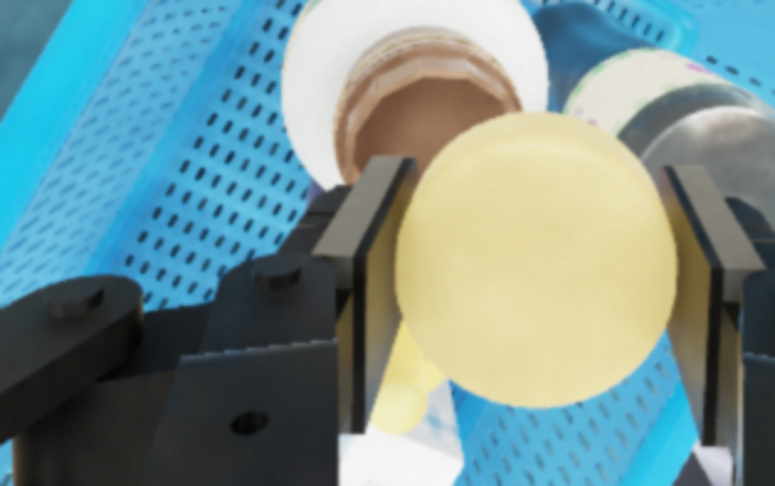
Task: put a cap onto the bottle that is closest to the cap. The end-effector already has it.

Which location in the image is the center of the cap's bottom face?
(536,234)

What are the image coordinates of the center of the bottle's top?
(438,158)

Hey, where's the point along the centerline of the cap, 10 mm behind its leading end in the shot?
(535,264)

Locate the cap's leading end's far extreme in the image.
(577,349)

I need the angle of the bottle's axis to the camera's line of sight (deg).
21°

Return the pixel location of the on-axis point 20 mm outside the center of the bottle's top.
(450,202)

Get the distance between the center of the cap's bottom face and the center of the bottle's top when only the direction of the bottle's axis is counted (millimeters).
26.9 mm

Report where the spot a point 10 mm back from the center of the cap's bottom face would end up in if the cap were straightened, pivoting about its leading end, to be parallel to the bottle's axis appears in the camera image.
(551,265)

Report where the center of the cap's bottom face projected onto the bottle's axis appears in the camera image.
(455,221)

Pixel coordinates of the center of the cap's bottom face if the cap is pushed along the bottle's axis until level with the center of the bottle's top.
(505,170)

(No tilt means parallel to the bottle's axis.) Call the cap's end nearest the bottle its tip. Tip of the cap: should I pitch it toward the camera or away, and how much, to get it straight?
Toward, 6°

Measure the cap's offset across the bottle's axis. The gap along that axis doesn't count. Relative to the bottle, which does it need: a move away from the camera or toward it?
toward

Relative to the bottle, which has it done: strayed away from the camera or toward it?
away

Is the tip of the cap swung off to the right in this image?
Yes.

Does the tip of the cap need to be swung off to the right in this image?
No.
